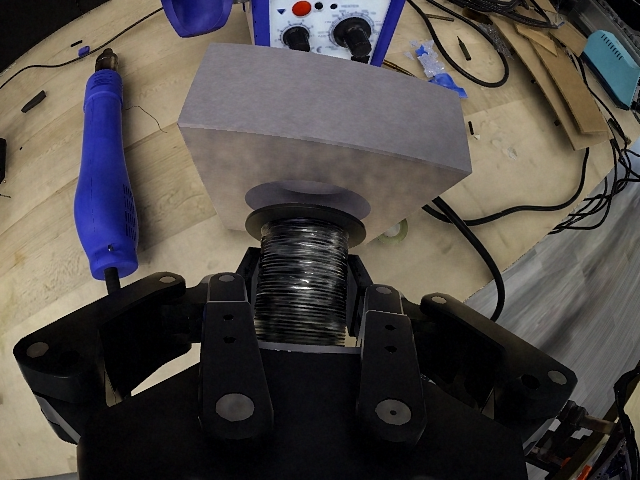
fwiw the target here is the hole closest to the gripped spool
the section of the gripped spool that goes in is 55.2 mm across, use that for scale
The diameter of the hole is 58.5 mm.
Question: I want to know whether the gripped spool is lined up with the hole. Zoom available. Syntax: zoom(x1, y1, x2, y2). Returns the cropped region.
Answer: zoom(170, 120, 430, 380)
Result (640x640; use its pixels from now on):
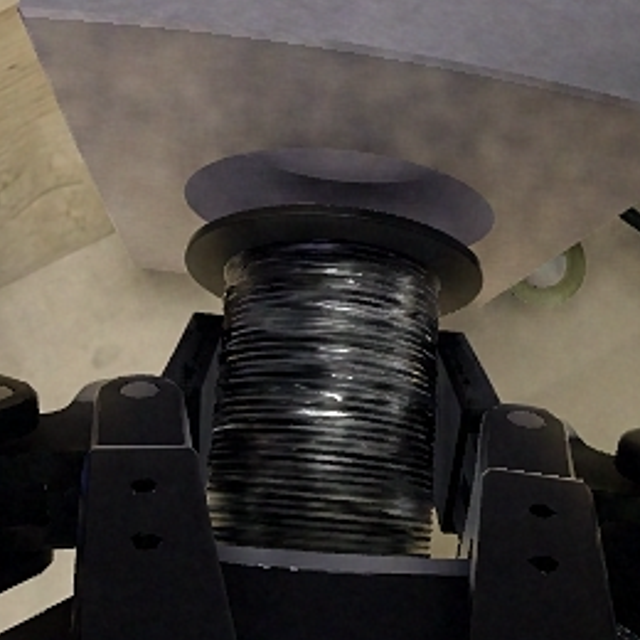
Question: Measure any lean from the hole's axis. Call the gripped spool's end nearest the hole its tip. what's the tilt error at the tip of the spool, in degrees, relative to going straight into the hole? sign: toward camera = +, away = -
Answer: -6°
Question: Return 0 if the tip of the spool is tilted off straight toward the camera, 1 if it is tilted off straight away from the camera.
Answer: 1
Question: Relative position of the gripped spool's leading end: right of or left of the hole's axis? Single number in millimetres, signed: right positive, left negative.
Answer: 0
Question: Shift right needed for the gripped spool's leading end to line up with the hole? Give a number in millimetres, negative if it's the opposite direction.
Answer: 0
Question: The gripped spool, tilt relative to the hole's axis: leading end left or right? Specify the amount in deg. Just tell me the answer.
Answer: 1 degree left
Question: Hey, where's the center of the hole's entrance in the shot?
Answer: (338, 214)
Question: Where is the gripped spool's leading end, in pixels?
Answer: (333, 271)
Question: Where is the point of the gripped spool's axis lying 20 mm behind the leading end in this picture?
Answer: (325, 376)
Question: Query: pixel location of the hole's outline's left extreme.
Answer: (186, 201)
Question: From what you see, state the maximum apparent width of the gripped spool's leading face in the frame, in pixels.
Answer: 299
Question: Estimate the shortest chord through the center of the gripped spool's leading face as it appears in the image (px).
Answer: 113
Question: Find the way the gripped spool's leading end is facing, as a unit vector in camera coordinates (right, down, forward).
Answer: [0.06, -0.94, 0.34]
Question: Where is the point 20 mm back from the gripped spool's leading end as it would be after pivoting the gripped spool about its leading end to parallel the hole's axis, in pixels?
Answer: (323, 378)
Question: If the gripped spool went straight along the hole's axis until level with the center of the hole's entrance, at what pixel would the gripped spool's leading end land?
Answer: (339, 215)
